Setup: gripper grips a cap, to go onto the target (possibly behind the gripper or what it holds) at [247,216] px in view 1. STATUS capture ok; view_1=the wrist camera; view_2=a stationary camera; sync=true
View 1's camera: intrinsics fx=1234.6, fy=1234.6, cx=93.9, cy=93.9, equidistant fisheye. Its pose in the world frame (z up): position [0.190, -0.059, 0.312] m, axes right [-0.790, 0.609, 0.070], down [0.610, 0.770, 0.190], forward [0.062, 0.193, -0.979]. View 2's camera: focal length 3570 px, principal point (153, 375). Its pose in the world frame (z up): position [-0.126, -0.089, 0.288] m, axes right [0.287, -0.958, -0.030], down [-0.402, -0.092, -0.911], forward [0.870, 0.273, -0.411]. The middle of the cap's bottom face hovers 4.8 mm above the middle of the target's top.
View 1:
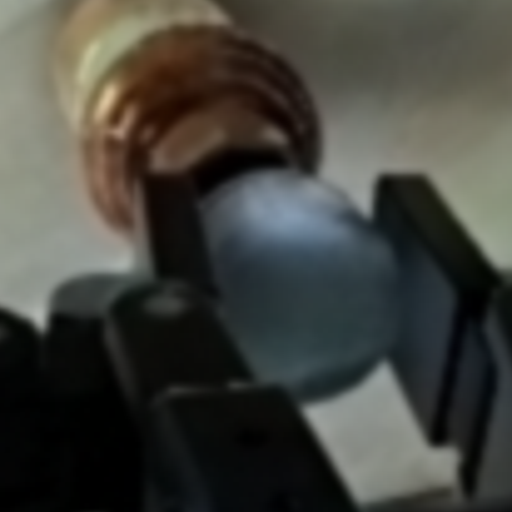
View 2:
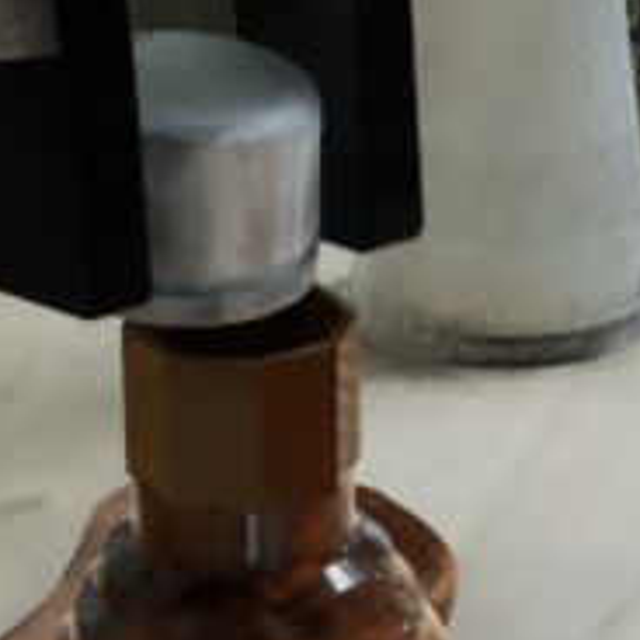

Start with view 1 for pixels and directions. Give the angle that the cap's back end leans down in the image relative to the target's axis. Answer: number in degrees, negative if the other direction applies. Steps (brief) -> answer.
Leading end at (274, 271)
20 mm back along its center line: (302, 307)
If it were straight, that would be at (306, 322)
The difference has a component of 15.0 px up in the image
At about 7.33 px/mm, that's 15.0 / 7.33 = 2.0 mm
Its back end leans asin(2.0 / 20) = 6° that way, so its leading end points down in the image
=> -6

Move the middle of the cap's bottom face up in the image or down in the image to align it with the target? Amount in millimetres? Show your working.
Leading end at (274, 271), target at (247, 216)
Gap along the axis ≈ 4.8 mm
Pushed straight on, it lands at (267, 260)
Its miss has a component of 45.2 px down in the image
Scale that way ≈ 6.57 px/mm
Offset = 45.2 / 6.57 = 6.9 mm
=> 6.9 mm up

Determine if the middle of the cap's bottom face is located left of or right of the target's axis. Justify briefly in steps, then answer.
Leading end at (274, 271), target at (247, 216)
Gap along the axis ≈ 4.8 mm
Pushed straight on, it lands at (267, 260)
Its miss has a component of 21.9 px right
Scale that way ≈ 6.75 px/mm
Offset = 21.9 / 6.75 = 3.2 mm
=> Right

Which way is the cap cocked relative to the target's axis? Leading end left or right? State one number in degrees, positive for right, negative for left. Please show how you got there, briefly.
Leading end at (274, 271)
20 mm back along its center line: (302, 307)
If it were straight, that would be at (306, 322)
The difference has a component of 5.0 px left
At about 7.64 px/mm, that's 5.0 / 7.64 = 0.7 mm
Its back end leans asin(0.7 / 20) = 2° that way, so its leading end points right
=> 2
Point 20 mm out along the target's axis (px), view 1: (276, 260)
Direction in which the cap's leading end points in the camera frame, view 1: [-0.04, -0.09, 1.00]
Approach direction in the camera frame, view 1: [-0.07, -0.19, 0.98]
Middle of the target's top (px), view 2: (240, 317)
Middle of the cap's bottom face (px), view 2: (173, 261)
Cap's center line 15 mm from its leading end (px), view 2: (181, 127)
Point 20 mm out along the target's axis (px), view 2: (235, 132)
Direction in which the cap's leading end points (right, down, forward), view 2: [-0.06, 0.88, 0.47]
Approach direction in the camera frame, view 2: [0.03, 0.91, 0.41]
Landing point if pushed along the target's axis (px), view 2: (174, 304)
